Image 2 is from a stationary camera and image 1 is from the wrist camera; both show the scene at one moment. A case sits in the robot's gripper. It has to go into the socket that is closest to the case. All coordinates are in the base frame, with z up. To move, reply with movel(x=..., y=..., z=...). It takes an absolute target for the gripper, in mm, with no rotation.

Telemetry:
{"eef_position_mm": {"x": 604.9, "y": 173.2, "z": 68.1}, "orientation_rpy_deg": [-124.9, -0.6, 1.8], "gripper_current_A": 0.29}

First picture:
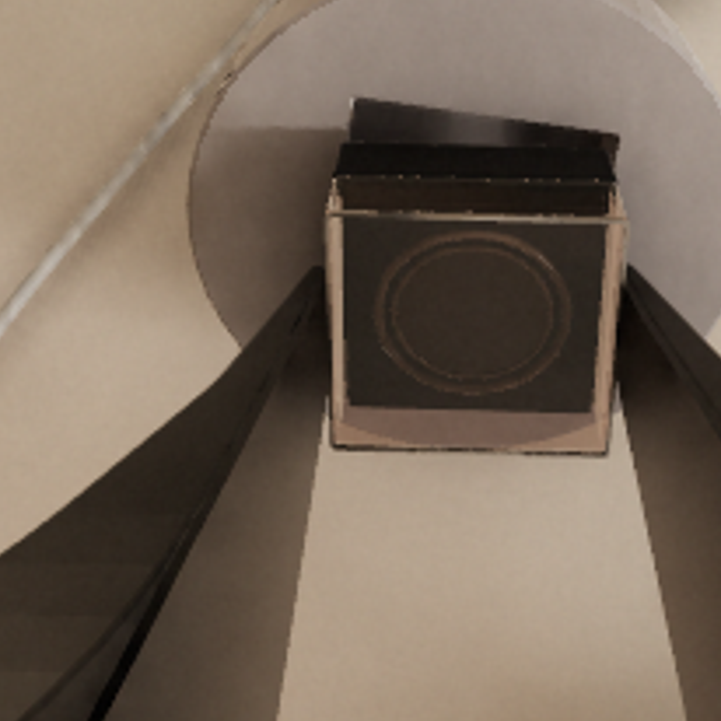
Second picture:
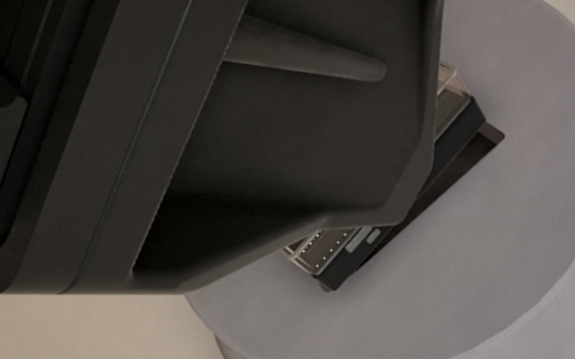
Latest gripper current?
0.29 A
